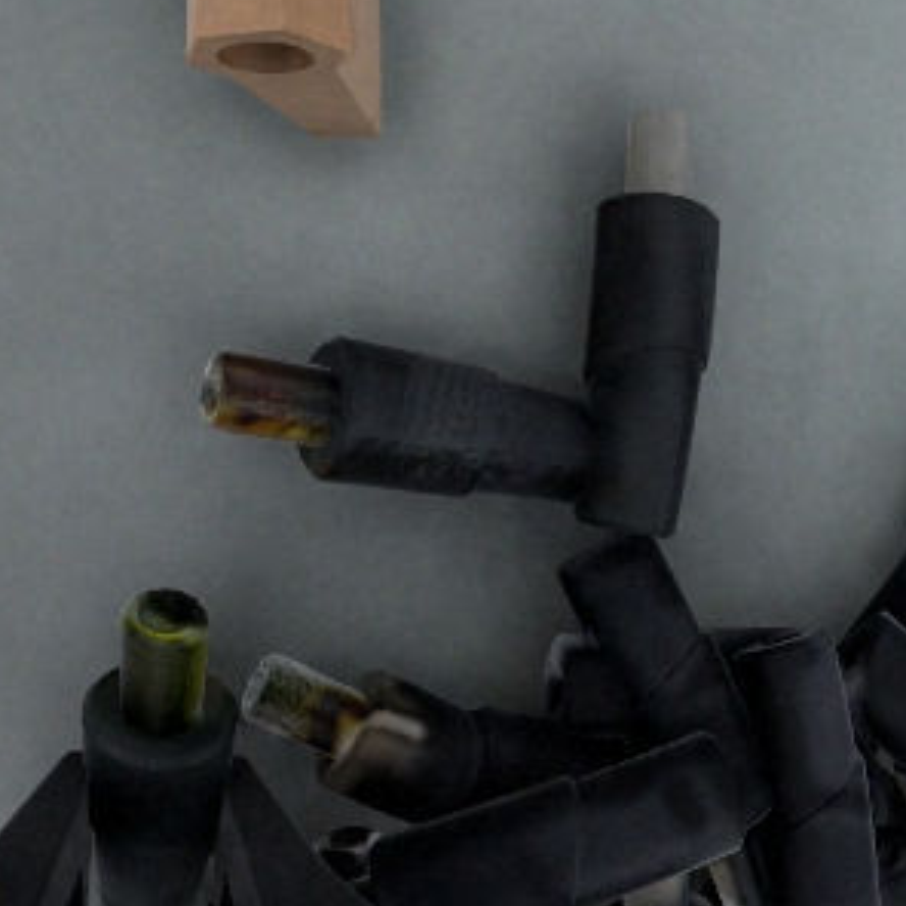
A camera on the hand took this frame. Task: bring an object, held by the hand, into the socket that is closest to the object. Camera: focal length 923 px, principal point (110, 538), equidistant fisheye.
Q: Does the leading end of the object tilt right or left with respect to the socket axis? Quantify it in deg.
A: 1 deg right

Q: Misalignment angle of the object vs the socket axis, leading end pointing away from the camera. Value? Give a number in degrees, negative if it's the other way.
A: -26

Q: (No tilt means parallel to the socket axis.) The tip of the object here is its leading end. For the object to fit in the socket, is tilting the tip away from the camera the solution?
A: Yes

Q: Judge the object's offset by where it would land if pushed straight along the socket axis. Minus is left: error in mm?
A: -7.8 mm

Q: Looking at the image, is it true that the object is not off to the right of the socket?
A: Yes

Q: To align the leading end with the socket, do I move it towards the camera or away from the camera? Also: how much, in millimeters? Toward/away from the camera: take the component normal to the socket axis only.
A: 0.5 mm towards

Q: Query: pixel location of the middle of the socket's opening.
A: (265, 58)

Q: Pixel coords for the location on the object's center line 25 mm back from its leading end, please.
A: (157, 767)

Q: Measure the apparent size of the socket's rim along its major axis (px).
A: 100

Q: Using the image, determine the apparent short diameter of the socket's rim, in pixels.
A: 31

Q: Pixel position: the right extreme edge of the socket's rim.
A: (315, 61)

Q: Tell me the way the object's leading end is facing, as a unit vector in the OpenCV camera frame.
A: [0.00, -0.80, -0.60]

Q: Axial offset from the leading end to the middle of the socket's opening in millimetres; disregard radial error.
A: 57.0 mm

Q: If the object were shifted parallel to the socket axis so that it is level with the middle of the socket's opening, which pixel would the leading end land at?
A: (187, 57)

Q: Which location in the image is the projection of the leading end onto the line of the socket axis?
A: (242, 620)
